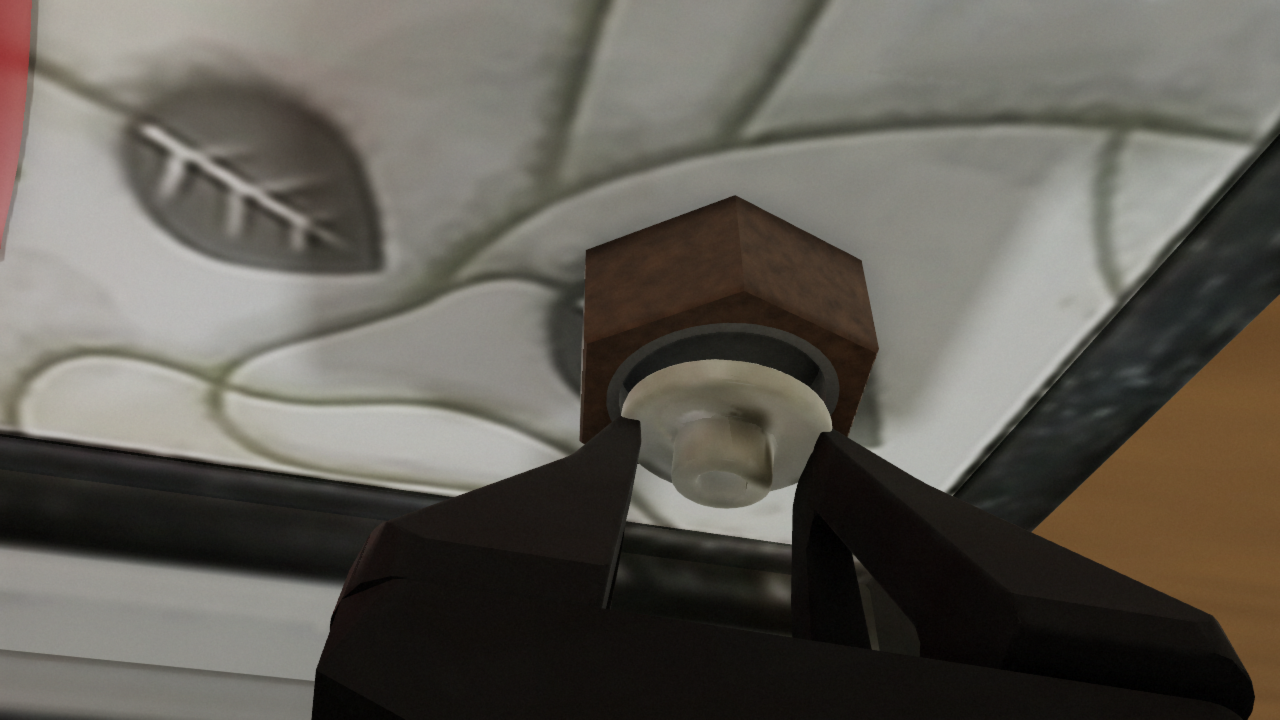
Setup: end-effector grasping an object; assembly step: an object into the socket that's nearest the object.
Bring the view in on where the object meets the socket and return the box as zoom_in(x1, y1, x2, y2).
zoom_in(590, 250, 980, 640)
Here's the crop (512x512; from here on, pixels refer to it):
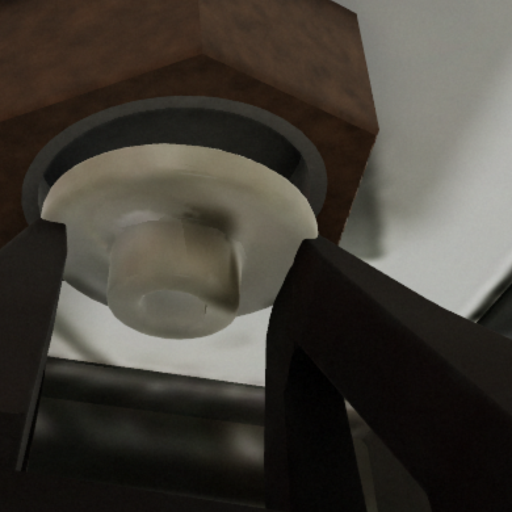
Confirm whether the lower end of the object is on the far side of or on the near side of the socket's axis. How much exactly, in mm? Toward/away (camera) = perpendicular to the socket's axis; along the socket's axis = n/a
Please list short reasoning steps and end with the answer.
Leading end at [179, 221], socket at [173, 197]
Gap along the axis ≈ 6.8 mm
Pushed straight in, it lands at [175, 172]
Its miss has a component of 24.7 px to the near side
Scale that way ≈ 5.44 px/mm
Offset = 24.7 / 5.44 = 4.5 mm
=> Near side, 4.5 mm
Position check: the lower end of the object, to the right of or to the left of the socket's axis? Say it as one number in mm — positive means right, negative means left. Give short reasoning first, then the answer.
Leading end at [179, 221], socket at [173, 197]
Gap along the axis ≈ 6.8 mm
Pushed straight in, it lands at [175, 172]
Its miss has a component of 3.2 px right
Scale that way ≈ 8.84 px/mm
Offset = 3.2 / 8.84 = 0.4 mm
=> 0.4
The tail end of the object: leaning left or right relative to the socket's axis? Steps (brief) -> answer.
Leading end at [179, 221]
10 mm back along its center line: [172, 299]
If it were straight, that would be at [185, 297]
The difference has a component of 12.4 px left
At about 9.53 px/mm, that's 12.4 / 9.53 = 1.3 mm
Its tail end leans asin(1.3 / 10) = 7° that way, so its leading end points right
=> Left
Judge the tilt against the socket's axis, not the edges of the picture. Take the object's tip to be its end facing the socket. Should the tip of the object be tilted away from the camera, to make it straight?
Yes
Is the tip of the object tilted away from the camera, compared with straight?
No
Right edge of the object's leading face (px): [318, 225]
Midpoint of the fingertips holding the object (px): [168, 275]
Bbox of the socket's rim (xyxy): [38, 107, 310, 274]
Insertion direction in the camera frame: [-0.02, -0.77, 0.64]
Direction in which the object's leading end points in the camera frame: [0.11, -0.80, 0.59]
